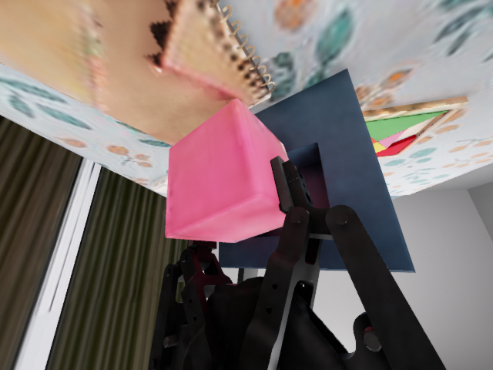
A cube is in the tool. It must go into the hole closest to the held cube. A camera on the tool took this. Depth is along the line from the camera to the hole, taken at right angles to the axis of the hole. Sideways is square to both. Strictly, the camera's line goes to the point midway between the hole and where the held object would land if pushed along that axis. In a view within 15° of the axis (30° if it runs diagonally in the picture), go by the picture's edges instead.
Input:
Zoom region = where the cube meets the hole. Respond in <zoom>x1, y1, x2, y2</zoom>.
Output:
<zoom>160, 60, 410, 310</zoom>
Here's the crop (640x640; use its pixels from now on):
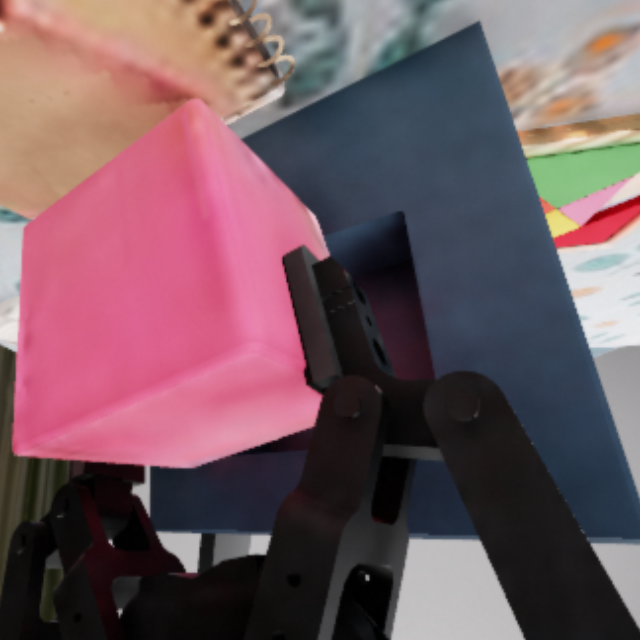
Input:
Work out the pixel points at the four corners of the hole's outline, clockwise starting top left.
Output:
(214, 272), (402, 209), (450, 438), (221, 456)
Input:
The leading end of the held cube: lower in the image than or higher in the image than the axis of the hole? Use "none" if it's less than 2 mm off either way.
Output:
Lower
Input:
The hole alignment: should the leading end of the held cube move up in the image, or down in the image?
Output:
Up
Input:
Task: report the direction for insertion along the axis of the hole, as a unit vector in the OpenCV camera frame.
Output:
[0.55, 0.27, 0.79]
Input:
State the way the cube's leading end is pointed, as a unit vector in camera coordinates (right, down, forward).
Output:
[0.56, 0.31, 0.77]
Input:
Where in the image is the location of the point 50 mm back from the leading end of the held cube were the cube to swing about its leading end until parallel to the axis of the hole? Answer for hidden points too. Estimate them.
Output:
(163, 299)
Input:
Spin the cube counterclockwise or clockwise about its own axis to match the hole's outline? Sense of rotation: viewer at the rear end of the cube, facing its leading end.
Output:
Clockwise
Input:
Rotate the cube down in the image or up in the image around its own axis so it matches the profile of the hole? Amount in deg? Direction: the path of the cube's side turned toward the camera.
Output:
Down, 12 degrees
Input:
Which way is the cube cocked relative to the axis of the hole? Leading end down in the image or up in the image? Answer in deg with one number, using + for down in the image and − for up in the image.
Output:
2
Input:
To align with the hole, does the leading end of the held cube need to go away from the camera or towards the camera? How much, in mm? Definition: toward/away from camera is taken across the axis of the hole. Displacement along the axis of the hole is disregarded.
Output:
Towards, 17.2 mm
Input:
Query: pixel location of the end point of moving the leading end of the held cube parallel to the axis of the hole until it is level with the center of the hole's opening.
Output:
(257, 343)
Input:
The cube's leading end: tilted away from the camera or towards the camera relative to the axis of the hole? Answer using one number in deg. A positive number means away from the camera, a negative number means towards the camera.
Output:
-2
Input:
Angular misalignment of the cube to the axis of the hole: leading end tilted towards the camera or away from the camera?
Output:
Towards
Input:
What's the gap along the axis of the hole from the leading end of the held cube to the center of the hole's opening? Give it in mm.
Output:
2.3 mm
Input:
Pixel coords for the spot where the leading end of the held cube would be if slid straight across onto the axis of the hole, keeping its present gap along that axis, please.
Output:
(305, 336)
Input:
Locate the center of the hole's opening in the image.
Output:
(308, 338)
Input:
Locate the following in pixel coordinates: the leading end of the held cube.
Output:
(254, 341)
